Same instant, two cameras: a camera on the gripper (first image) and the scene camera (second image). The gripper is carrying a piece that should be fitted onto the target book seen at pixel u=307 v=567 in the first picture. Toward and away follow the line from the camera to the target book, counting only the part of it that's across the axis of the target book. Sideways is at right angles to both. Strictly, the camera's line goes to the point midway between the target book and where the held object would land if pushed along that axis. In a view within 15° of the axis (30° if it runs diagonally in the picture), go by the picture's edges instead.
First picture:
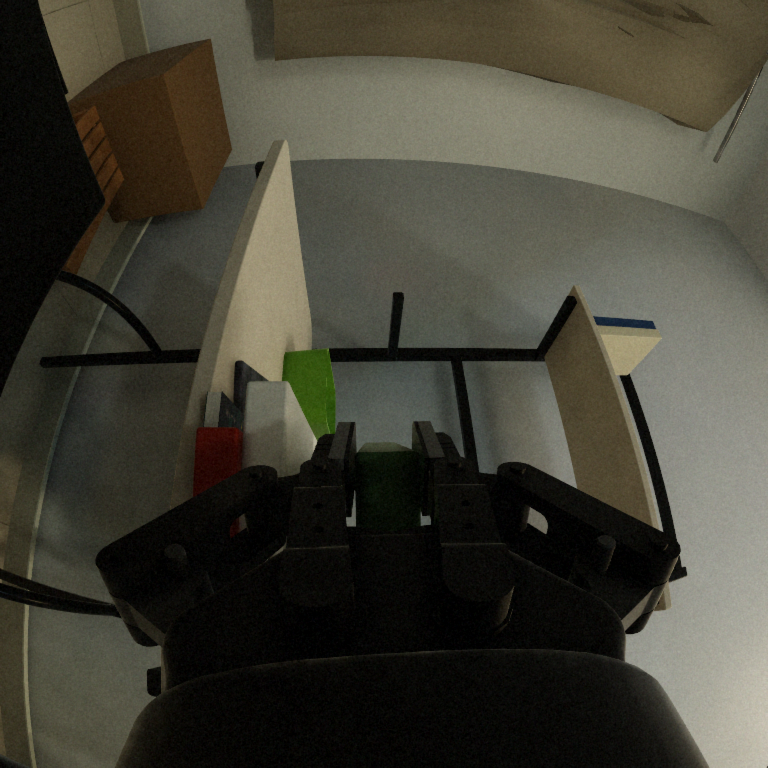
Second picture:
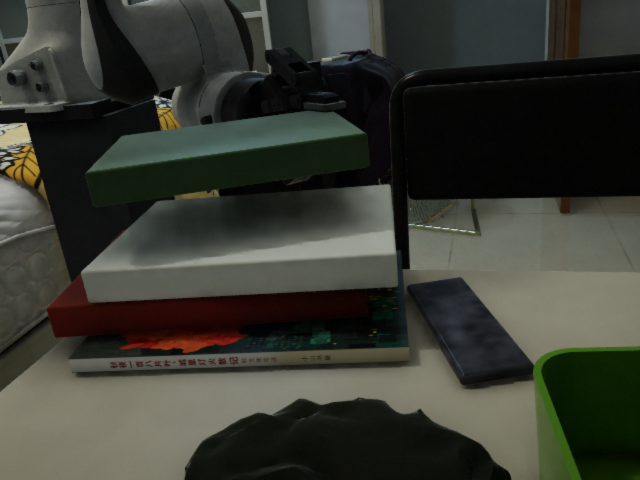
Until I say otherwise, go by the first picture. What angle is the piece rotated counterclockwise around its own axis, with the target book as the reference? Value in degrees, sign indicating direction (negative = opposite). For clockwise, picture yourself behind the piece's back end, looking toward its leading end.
14
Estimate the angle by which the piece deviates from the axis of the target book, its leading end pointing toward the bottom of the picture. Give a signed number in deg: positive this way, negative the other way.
-1
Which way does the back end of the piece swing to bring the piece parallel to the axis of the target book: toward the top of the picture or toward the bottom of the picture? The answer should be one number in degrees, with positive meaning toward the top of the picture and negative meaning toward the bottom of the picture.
1
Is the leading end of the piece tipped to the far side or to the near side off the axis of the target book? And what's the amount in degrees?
Far side, 1 degree
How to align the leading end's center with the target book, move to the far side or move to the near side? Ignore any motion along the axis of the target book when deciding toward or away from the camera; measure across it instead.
Far side
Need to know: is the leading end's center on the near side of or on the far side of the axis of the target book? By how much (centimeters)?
Near side, 2.99 cm
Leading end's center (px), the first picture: [364, 603]
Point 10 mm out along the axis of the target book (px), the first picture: [322, 568]
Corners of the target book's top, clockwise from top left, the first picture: [289, 379], [318, 442], [323, 672], [297, 761]
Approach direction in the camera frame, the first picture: [-1.00, 0.01, -0.06]
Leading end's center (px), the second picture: [233, 164]
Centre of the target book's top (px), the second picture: [254, 222]
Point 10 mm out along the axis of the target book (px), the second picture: [252, 209]
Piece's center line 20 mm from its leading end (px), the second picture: [228, 138]
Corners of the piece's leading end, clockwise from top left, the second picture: [126, 162], [332, 133], [370, 167], [92, 208]
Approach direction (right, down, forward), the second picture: [0.10, 0.93, 0.37]
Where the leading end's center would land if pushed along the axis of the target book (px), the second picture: [240, 209]
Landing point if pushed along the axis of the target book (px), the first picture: [300, 603]
